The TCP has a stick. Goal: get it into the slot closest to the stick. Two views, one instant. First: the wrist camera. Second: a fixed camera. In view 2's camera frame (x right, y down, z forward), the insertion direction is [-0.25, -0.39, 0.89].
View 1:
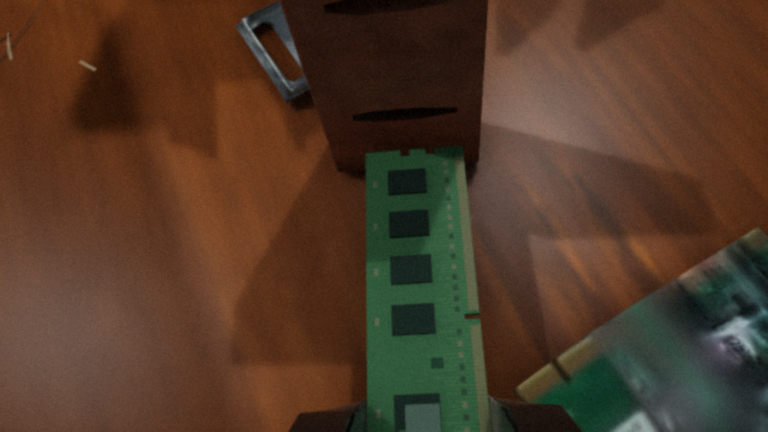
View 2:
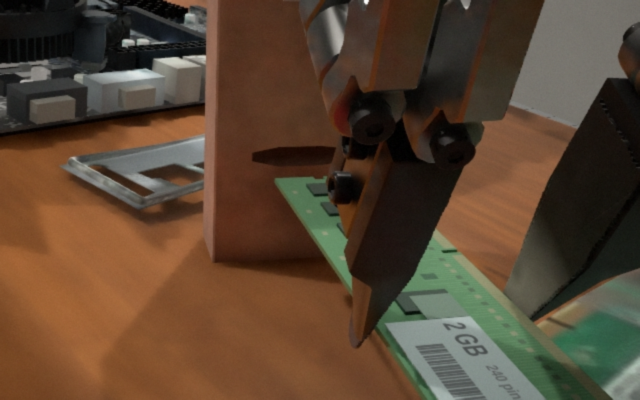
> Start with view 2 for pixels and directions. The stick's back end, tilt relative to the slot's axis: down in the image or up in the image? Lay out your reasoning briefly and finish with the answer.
Leading end at [327, 178]
50 mm back along its center line: [385, 247]
If it were straight, that would be at [385, 258]
The difference has a component of 10.9 px up in the image
At about 3.97 px/mm, that's 10.9 / 3.97 = 2.7 mm
Its back end leans asin(2.7 / 50) = 3° that way, so its leading end points down in the image
=> up
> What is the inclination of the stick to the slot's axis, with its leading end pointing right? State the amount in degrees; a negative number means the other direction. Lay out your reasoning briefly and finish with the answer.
Leading end at [327, 178]
50 mm back along its center line: [385, 247]
If it were straight, that would be at [385, 258]
The difference has a component of 0.4 px left
At about 4.25 px/mm, that's 0.4 / 4.25 = 0.1 mm
Its back end leans asin(0.1 / 50) = 0° that way
=> 0
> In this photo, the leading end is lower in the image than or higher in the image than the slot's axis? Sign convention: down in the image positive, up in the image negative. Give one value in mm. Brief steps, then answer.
Leading end at [327, 178], slot at [309, 156]
Gap along the axis ≈ 12.1 mm
Pushed straight in, it lands at [316, 162]
Its miss has a component of 7.6 px down in the image
Scale that way ≈ 3.26 px/mm
Offset = 7.6 / 3.26 = 2.3 mm
=> 2.3
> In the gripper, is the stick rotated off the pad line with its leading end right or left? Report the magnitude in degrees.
right, 1°
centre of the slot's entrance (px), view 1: [404, 114]
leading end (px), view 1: [414, 150]
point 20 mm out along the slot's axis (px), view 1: [406, 169]
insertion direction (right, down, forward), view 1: [-0.02, -0.90, 0.44]
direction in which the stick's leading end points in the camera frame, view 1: [-0.01, -0.87, 0.49]
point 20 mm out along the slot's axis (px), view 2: [327, 181]
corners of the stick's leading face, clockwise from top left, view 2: [274, 177], [379, 174], [379, 178], [274, 182]
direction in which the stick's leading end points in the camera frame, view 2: [-0.25, -0.34, 0.91]
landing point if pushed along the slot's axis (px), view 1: [412, 117]
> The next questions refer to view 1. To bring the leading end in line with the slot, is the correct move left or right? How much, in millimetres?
left, 2.5 mm
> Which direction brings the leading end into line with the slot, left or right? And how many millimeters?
left, 2.5 mm
